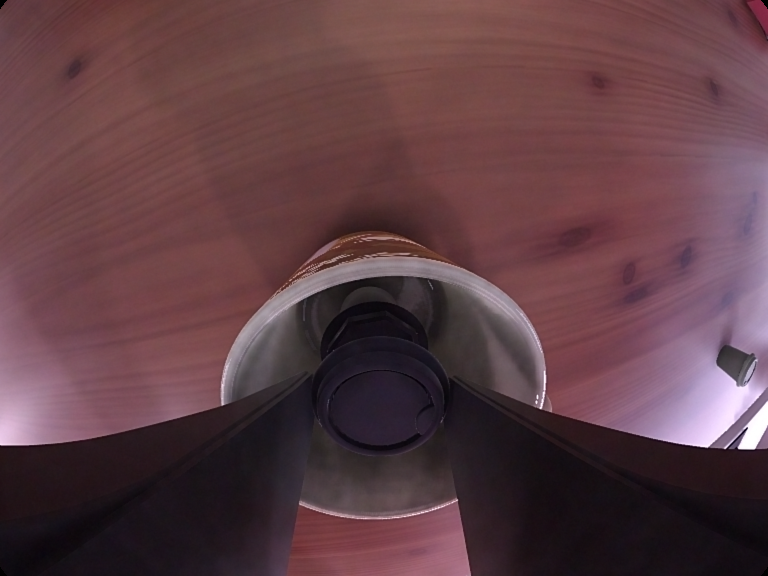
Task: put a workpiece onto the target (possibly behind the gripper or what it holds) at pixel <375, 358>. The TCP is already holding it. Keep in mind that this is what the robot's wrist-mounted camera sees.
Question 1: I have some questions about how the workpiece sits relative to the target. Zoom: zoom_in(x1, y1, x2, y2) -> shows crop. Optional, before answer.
zoom_in(250, 260, 480, 490)
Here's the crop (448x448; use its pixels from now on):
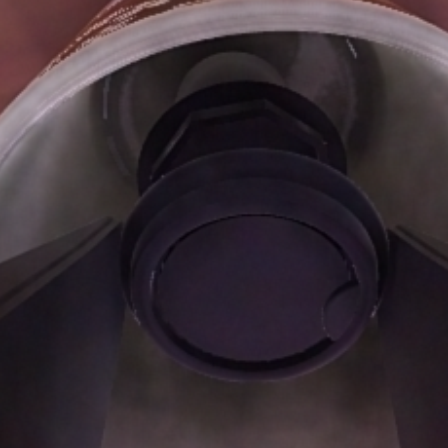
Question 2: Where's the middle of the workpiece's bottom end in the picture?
[253, 267]
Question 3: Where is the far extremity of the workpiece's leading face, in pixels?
[267, 360]
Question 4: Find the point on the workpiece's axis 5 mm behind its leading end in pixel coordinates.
[254, 290]
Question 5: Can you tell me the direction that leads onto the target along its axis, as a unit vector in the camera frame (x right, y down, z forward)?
[-0.09, -0.31, 0.95]
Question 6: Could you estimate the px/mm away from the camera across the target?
5.3
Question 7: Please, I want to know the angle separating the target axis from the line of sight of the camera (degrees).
31°
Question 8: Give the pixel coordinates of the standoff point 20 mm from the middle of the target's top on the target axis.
[254, 266]
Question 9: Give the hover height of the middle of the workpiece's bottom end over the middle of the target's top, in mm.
20.8 mm
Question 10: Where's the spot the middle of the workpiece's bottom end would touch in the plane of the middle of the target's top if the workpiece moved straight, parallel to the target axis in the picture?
[243, 190]
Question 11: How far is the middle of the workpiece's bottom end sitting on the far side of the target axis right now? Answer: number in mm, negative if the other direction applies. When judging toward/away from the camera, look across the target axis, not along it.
-0.4
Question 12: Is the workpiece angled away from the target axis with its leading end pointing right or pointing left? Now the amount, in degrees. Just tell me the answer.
Right, 4°
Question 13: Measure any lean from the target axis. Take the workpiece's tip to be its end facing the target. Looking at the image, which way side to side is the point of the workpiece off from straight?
Right
